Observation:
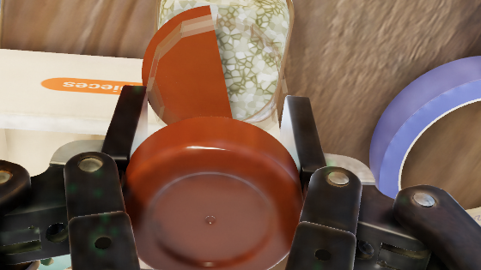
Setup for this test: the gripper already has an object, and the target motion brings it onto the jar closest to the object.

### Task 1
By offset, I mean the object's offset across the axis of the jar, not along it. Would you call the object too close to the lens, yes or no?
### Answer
No
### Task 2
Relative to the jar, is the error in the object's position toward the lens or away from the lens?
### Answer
Away from the lens
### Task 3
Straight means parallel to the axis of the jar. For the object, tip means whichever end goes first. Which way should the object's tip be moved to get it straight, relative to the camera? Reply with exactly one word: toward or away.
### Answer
away
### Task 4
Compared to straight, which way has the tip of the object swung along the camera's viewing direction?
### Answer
Toward the camera
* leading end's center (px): (211, 190)
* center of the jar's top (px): (216, 92)
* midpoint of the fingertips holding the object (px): (214, 114)
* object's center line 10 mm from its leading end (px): (210, 216)
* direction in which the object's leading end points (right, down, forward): [0.00, -0.56, 0.83]
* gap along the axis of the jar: 24.4 mm
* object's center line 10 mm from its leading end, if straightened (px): (210, 214)
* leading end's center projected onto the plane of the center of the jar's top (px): (214, 140)
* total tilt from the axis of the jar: 3.7°
